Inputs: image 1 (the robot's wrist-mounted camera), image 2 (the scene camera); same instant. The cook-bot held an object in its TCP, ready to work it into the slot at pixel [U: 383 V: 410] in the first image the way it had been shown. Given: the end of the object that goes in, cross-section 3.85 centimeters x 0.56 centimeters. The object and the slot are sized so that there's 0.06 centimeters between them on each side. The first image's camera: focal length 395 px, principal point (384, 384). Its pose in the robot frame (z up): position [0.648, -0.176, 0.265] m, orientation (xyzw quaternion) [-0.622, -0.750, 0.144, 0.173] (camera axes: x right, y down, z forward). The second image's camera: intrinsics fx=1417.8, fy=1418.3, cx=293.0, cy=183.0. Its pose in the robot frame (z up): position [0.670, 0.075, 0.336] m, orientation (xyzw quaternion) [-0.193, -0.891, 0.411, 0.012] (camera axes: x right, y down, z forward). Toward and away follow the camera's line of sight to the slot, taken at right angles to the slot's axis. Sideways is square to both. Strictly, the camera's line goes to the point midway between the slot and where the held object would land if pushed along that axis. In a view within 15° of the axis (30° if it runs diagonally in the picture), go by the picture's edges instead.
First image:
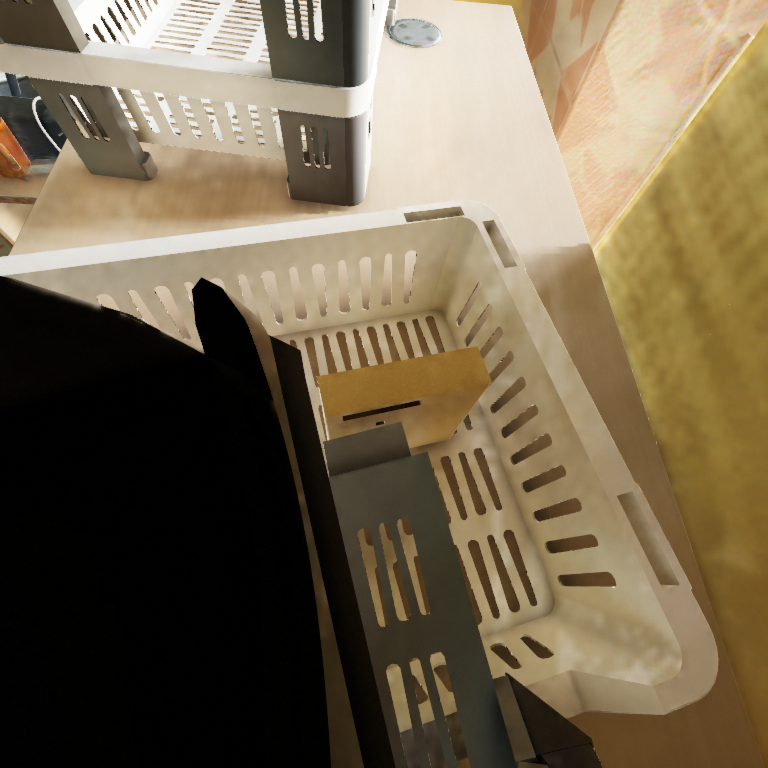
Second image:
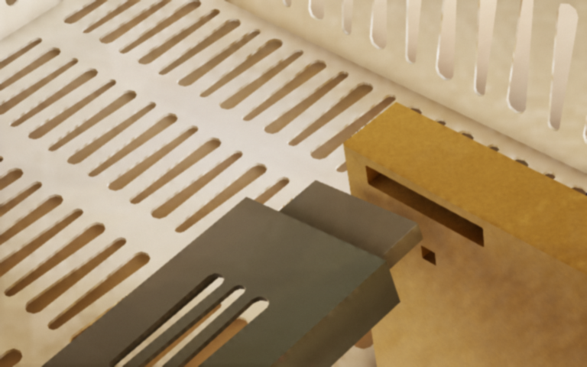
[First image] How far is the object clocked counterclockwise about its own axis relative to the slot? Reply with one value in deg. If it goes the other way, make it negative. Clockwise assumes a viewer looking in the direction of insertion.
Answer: 9
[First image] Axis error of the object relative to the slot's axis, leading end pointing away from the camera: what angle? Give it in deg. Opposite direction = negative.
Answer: -3
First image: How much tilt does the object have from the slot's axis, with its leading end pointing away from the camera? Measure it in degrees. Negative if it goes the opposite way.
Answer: -3
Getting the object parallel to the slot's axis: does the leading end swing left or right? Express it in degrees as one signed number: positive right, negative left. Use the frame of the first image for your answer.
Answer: -1
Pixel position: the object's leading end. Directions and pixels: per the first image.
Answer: (363, 432)
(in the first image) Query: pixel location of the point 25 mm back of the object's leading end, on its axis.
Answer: (375, 485)
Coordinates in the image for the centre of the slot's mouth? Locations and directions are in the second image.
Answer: (423, 205)
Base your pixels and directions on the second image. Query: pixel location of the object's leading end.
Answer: (367, 208)
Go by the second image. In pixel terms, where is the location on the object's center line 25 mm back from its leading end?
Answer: (300, 267)
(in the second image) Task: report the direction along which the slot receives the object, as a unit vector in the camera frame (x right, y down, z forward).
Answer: [0.70, -0.54, 0.46]
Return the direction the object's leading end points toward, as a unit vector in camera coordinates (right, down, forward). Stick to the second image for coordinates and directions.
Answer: [0.70, -0.58, 0.42]
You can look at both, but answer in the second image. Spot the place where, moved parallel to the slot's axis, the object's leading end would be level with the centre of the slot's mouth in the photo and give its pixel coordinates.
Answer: (389, 190)
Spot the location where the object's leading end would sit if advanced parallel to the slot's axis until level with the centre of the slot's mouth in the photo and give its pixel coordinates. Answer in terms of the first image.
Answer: (359, 416)
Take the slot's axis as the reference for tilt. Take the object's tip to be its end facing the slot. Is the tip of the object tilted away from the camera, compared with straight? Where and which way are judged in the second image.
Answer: No
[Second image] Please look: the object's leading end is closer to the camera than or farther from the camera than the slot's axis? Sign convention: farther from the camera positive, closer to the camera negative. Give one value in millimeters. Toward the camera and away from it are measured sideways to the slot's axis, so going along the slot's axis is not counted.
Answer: 8.5
